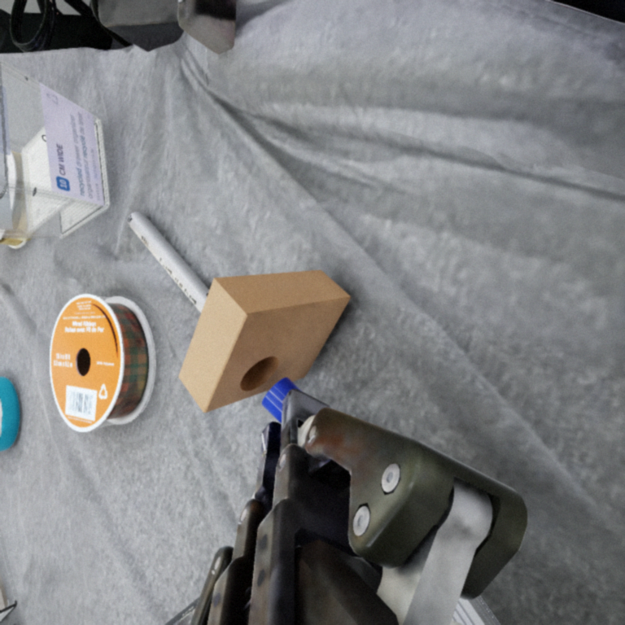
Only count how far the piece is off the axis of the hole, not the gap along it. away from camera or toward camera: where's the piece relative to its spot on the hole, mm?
away from camera, 7 mm

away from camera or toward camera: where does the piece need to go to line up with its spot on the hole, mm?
toward camera, 7 mm

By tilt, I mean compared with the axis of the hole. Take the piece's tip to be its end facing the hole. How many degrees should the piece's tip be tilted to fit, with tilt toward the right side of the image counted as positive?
6°

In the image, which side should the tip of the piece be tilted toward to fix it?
Right

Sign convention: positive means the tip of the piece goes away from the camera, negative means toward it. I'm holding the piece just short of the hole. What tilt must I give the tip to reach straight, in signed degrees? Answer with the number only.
8

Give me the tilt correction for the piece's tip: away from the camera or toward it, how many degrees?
Away from the camera, 8°
